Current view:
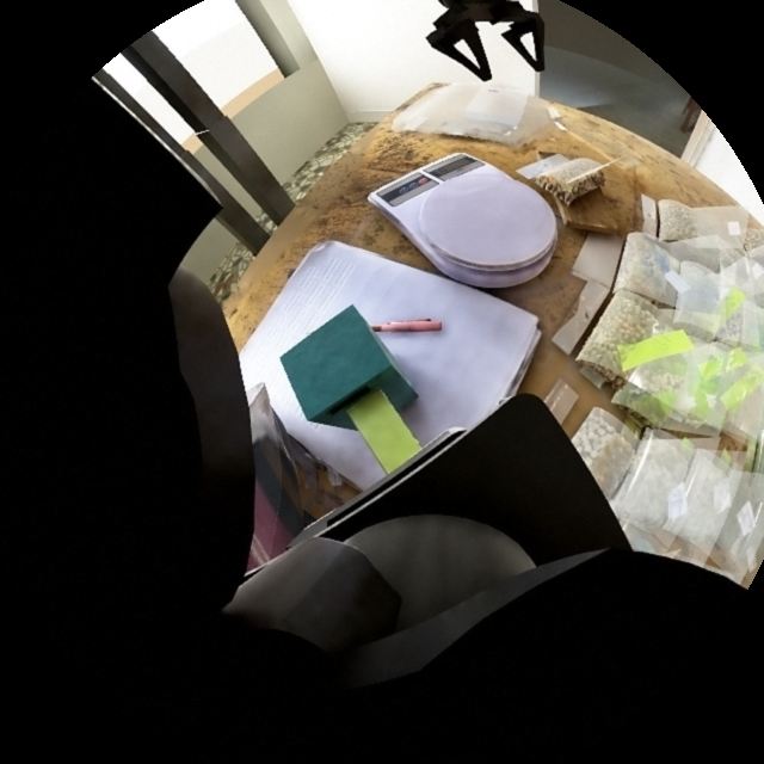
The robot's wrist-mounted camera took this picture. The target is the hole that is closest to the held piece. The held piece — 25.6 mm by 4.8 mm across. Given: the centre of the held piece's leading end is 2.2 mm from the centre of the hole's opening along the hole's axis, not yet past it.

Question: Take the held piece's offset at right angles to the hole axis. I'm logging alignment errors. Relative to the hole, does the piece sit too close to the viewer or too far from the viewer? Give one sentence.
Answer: It sits too far from the viewer.
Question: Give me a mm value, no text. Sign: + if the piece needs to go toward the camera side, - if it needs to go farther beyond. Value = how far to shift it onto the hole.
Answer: 4
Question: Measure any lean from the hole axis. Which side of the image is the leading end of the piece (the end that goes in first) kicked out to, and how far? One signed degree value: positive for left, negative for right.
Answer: 3°
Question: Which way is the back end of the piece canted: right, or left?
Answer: It's canted right.
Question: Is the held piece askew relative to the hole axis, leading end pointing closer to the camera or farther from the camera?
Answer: Farther
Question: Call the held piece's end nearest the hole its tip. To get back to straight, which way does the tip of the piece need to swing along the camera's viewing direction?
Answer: Toward the camera
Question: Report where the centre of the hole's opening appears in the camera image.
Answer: (348, 401)
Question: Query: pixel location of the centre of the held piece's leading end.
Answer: (363, 399)
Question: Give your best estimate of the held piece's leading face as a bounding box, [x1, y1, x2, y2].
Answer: [345, 386, 380, 412]
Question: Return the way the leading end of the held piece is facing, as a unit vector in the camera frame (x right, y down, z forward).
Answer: [-0.53, -0.74, 0.43]
